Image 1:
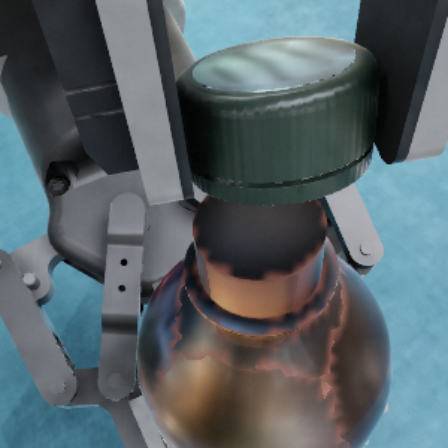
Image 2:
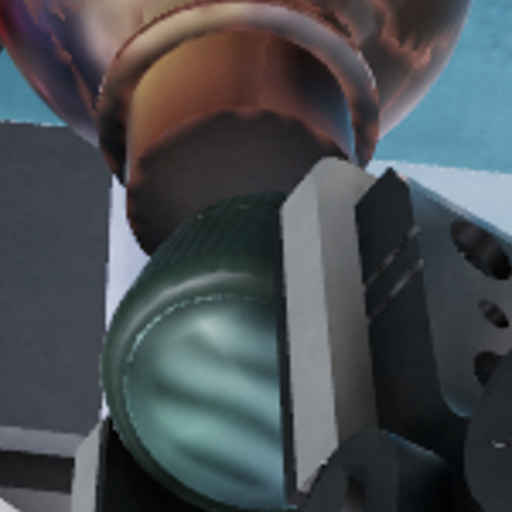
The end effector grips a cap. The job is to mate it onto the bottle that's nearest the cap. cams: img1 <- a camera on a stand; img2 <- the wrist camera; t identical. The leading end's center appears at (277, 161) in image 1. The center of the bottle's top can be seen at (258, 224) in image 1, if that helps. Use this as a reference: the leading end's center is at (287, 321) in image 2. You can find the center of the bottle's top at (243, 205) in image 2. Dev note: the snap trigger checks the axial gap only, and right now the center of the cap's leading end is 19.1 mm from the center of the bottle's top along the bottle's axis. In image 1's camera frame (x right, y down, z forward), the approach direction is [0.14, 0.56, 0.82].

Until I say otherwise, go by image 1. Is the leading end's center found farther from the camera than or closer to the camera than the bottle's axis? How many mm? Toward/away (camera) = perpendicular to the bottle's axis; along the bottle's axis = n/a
2.3 mm closer

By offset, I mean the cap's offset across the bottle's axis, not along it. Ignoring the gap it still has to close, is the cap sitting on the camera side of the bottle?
Yes

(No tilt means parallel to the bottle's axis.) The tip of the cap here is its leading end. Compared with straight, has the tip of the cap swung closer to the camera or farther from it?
closer

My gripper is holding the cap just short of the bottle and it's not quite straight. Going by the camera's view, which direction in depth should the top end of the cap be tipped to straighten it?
Toward the camera

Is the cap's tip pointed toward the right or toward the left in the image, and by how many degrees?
Toward the right, 3°

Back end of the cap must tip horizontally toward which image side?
Right
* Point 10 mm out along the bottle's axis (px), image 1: (258, 188)
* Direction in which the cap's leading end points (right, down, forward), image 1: [0.16, 0.80, 0.57]
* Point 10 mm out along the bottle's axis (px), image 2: (246, 266)
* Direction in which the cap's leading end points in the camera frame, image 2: [0.21, -0.55, 0.81]
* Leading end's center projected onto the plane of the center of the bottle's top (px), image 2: (279, 200)
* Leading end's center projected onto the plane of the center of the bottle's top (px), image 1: (275, 233)
